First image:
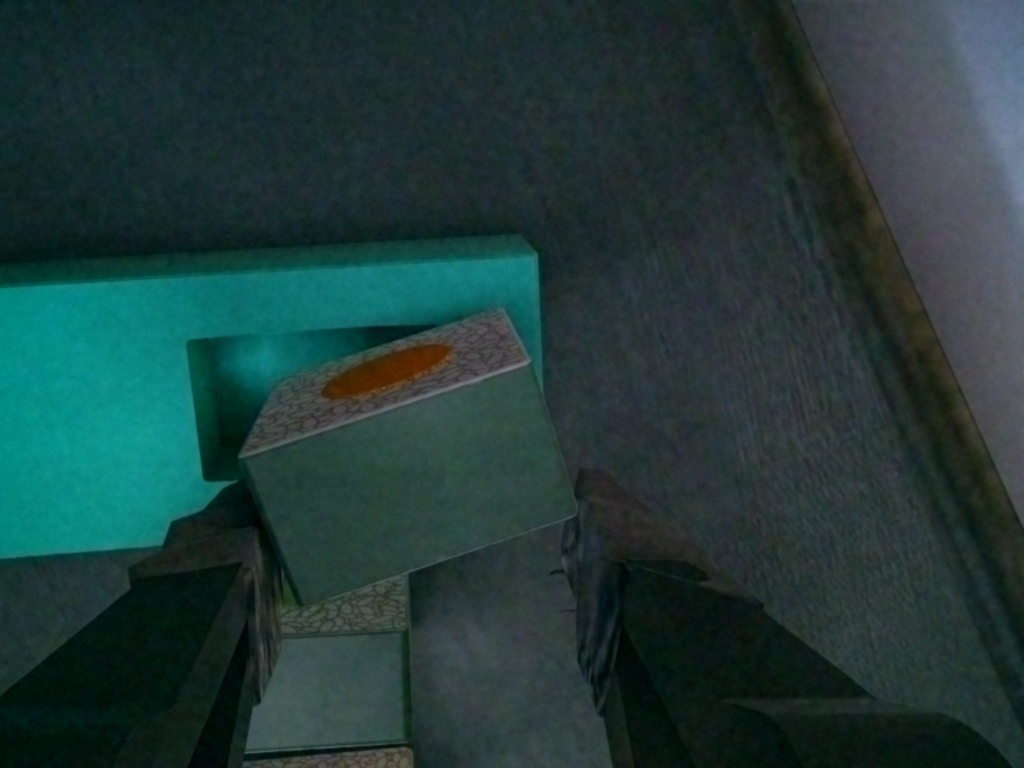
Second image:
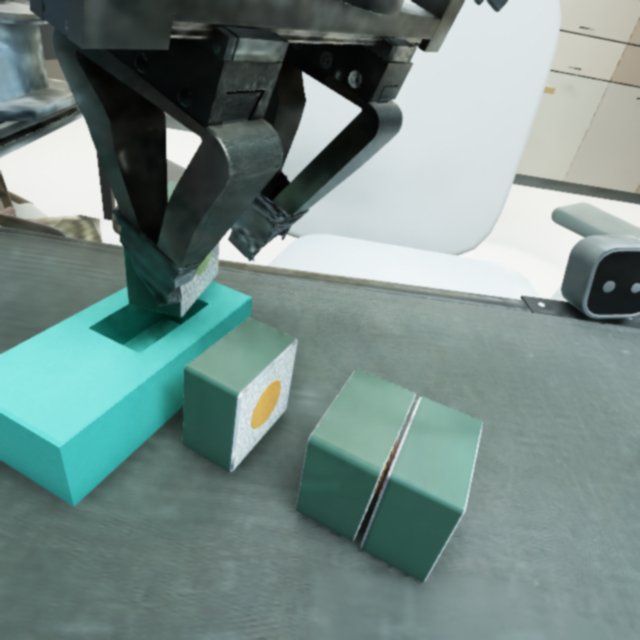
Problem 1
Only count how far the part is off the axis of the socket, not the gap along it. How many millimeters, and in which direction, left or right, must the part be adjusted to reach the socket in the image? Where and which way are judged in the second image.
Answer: 9 mm, left

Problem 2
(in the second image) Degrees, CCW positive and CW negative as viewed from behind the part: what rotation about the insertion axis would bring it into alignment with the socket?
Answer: -15°

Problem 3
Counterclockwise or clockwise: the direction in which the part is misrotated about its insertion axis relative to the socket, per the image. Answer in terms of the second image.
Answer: counterclockwise

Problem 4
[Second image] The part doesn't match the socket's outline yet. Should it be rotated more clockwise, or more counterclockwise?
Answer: It should be rotated more clockwise.

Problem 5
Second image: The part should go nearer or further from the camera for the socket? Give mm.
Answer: Nearer, 11 mm.

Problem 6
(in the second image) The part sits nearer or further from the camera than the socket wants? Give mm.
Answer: Further, 11 mm.

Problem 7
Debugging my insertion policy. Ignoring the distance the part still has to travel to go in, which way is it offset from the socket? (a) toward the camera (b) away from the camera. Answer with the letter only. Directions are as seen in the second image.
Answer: b
